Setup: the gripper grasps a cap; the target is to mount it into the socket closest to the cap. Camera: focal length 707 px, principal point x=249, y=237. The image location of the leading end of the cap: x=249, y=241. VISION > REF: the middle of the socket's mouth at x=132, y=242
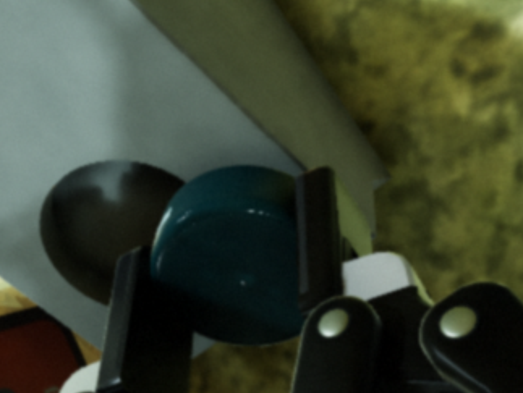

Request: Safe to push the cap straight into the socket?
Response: Not yet. Shift the cap 25.9 mm left and 12.1 mm away from the camera. Then guide it straight in.
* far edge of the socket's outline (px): x=117, y=309
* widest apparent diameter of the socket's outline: 191 px
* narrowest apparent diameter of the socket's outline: 147 px
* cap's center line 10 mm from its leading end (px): x=245, y=269
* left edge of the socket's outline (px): x=39, y=216
